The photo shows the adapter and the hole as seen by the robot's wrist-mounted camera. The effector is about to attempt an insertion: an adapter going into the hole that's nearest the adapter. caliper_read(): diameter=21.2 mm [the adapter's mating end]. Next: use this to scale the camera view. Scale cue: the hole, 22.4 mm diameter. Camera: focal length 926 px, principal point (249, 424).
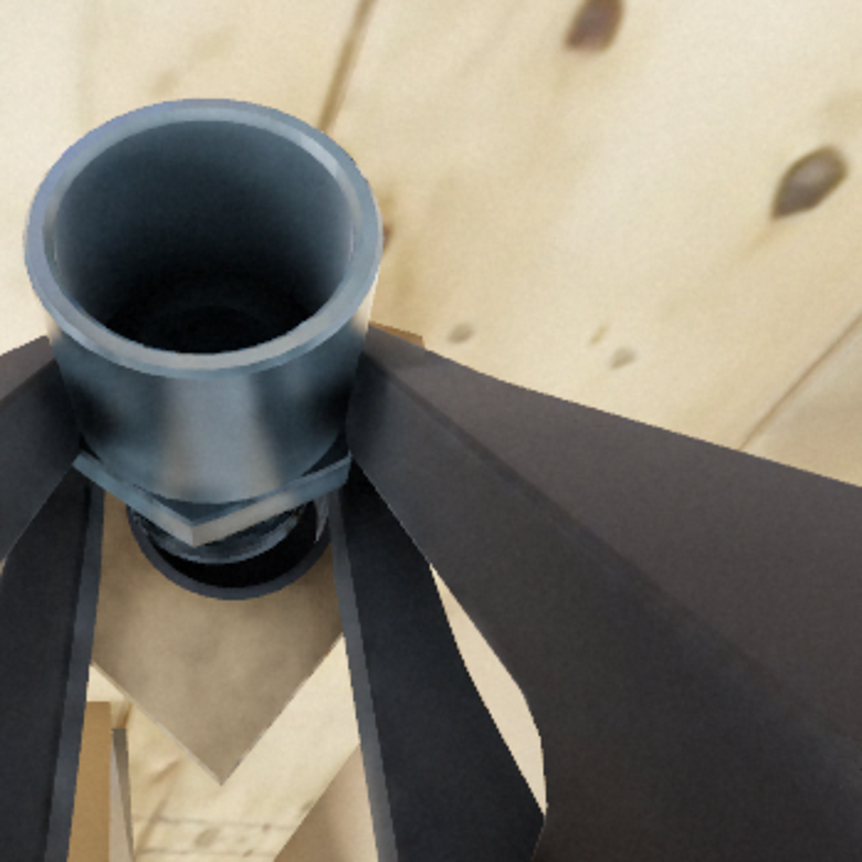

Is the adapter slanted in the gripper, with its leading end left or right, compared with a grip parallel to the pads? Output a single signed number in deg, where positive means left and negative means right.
0

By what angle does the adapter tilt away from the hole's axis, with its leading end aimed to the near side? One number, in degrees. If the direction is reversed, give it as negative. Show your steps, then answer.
Leading end at (217, 478)
30 mm back along its center line: (209, 321)
If it were straight, that would be at (213, 374)
The difference has a component of 54.9 px to the far side
At about 11.28 px/mm, that's 54.9 / 11.28 = 4.9 mm
Its tail end leans asin(4.9 / 30) = 9° that way, so its leading end points to the near side
Answer: 9

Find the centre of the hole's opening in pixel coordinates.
(233, 491)

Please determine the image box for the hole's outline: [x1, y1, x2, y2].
[137, 401, 329, 587]

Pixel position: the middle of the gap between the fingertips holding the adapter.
(213, 377)

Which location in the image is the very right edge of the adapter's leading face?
(310, 476)

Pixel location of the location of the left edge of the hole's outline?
(136, 492)

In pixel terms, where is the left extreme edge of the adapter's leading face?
(124, 479)

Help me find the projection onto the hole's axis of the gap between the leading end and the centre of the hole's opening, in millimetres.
5.4 mm

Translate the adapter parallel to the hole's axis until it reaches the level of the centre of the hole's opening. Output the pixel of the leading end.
(218, 491)

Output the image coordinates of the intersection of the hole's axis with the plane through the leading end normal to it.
(233, 478)
